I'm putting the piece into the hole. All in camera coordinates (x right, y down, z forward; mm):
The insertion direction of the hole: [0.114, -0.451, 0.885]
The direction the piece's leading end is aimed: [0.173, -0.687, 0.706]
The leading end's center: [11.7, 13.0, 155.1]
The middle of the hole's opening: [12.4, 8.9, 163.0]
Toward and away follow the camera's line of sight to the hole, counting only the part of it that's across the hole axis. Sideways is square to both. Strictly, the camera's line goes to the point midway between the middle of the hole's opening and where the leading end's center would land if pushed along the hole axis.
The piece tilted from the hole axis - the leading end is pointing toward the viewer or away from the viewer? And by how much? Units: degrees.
17° toward

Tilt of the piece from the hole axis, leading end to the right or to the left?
Right

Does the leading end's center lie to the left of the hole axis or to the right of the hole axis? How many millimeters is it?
0.3 mm right
